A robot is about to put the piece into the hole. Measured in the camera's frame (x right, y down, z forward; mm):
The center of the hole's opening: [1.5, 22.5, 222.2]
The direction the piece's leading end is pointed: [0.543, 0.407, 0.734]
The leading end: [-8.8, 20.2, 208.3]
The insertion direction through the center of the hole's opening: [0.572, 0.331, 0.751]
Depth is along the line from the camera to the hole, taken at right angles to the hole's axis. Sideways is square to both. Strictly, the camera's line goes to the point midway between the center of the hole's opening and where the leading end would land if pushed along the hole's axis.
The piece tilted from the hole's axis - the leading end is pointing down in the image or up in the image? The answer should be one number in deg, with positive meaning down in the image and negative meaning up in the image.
+4.7
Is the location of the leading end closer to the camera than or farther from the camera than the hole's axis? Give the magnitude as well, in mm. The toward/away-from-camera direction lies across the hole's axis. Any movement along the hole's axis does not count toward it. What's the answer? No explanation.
1.0 mm closer
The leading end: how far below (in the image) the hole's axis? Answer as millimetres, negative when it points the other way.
+3.4
